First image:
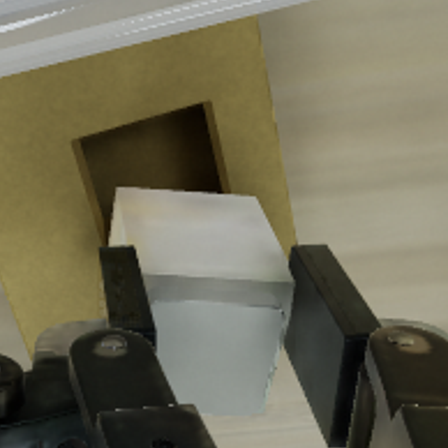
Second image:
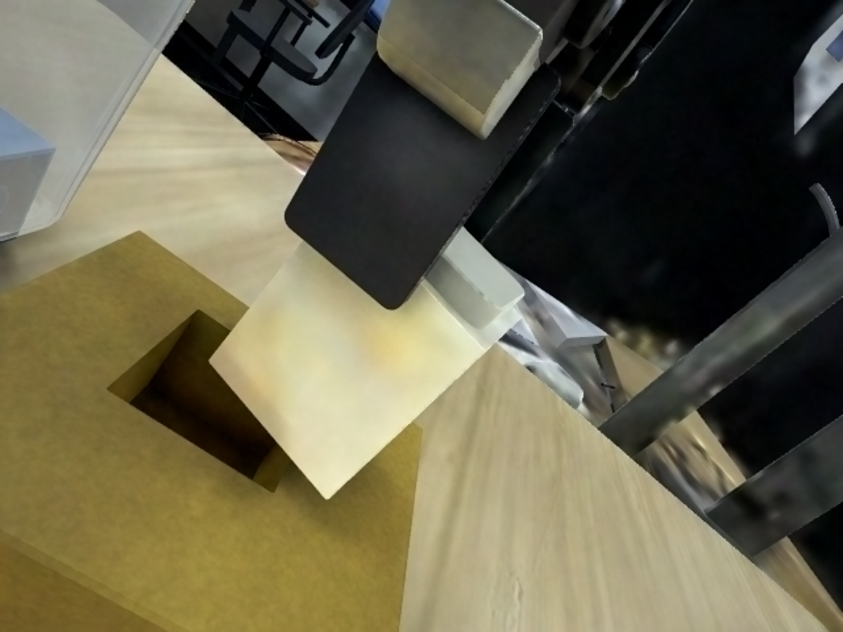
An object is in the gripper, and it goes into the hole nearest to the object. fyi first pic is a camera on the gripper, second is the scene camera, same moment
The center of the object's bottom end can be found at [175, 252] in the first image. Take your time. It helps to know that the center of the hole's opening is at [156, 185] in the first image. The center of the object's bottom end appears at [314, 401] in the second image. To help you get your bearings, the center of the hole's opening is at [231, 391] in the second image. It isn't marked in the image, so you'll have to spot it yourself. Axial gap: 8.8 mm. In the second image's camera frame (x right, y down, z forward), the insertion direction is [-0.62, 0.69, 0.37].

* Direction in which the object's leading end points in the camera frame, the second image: [-0.65, 0.68, 0.35]

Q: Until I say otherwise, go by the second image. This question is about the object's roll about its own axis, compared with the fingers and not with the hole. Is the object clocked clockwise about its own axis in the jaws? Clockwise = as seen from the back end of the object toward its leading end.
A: Yes
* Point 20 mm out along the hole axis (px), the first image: [165, 221]

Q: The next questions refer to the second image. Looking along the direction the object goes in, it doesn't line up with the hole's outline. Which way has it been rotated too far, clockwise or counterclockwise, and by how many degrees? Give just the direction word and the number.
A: clockwise 22
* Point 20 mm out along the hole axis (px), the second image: [284, 321]
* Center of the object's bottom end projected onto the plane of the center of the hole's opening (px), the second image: [291, 428]
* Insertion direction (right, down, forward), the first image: [0.00, -0.51, 0.86]
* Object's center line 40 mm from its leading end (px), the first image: [203, 352]
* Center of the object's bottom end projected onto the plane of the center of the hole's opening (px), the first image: [171, 236]
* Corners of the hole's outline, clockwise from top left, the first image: [69, 140], [211, 99], [238, 227], [107, 262]

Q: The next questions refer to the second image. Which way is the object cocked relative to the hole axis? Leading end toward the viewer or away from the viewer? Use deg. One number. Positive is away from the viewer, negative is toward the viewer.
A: -1

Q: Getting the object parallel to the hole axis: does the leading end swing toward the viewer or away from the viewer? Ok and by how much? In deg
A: Away, 1°

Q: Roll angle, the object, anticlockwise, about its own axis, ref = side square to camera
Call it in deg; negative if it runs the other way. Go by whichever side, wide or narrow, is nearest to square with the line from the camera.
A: -11

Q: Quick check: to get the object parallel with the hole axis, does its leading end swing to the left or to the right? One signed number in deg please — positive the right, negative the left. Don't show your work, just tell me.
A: 2

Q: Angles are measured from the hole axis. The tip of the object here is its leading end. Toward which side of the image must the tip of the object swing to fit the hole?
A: Right
